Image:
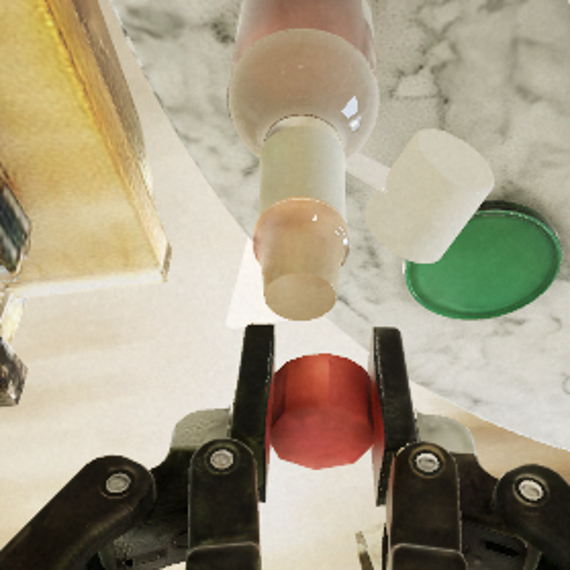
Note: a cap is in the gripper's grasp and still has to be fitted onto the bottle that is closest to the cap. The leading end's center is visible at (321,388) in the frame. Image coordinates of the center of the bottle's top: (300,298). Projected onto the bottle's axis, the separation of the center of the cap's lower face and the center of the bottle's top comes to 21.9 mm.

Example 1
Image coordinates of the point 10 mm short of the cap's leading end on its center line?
(321,422)

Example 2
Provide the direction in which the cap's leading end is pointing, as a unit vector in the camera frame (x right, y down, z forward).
[0.00, -0.68, 0.73]

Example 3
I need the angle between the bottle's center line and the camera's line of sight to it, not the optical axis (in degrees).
47°

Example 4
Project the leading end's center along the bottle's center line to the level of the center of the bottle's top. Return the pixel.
(321,318)

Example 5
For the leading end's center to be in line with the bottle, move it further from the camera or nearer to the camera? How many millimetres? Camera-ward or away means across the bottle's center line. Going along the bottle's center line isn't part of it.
Nearer, 7.6 mm

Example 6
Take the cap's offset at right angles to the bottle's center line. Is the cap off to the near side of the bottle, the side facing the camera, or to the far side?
far

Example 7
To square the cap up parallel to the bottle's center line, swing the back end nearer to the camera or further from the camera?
Further

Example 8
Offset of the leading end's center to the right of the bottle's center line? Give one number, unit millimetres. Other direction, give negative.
5.3

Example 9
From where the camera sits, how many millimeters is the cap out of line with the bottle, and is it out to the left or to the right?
5.3 mm, to the right
